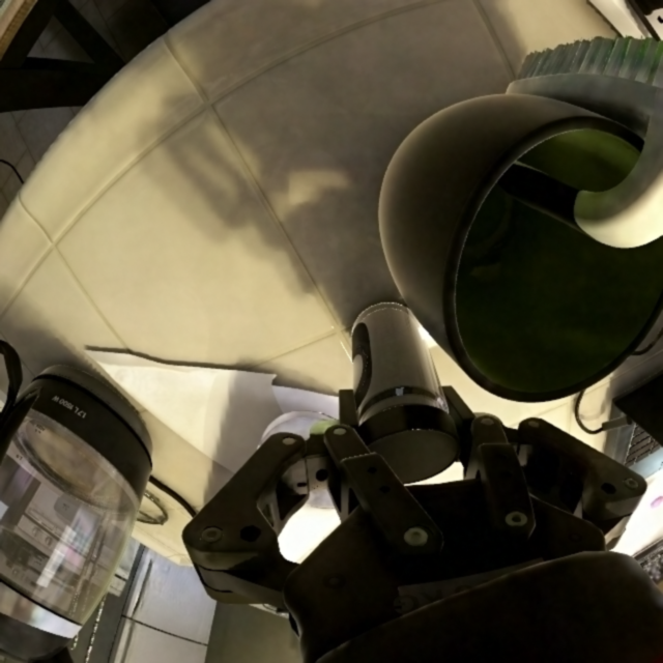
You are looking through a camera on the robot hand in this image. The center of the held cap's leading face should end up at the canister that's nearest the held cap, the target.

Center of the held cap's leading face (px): (404, 437)
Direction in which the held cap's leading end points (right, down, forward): [0.00, -0.60, 0.80]
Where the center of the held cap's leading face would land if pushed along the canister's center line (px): (402, 426)
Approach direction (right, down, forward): [0.03, -0.53, 0.85]
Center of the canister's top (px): (402, 425)
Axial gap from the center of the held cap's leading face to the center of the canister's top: 7 mm
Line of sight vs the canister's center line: 49°
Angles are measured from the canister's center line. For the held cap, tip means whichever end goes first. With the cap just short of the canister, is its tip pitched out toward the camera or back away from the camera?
Out toward the camera
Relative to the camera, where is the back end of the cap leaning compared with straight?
Away from the camera
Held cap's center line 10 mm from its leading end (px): (407, 456)
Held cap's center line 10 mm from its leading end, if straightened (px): (407, 455)
